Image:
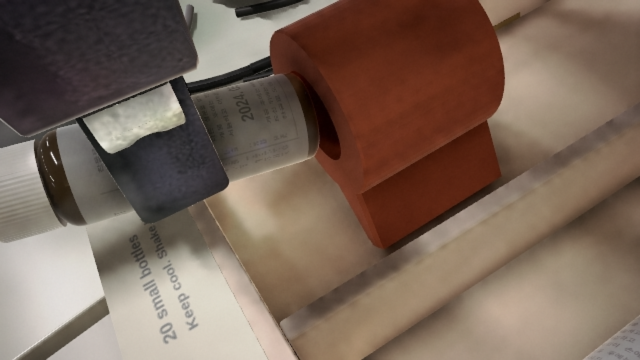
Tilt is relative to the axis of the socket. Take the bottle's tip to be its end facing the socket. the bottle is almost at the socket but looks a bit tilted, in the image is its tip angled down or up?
its tip is angled down.
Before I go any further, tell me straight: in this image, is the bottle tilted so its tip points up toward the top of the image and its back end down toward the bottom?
No
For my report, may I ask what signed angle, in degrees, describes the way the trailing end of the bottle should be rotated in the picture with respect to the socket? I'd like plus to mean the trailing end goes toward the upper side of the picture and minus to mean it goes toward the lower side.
-12.1°
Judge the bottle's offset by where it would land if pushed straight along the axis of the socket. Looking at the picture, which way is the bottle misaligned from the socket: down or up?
Up
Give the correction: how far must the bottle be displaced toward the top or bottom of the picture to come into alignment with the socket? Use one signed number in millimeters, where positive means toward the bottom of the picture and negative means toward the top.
+1.7 mm
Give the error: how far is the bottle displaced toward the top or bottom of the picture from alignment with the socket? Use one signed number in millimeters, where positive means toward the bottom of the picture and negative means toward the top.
-1.7 mm
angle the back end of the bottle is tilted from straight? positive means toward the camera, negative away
+2.7°
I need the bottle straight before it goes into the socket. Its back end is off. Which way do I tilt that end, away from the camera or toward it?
Away from the camera.
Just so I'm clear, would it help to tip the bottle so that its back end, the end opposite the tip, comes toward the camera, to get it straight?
No
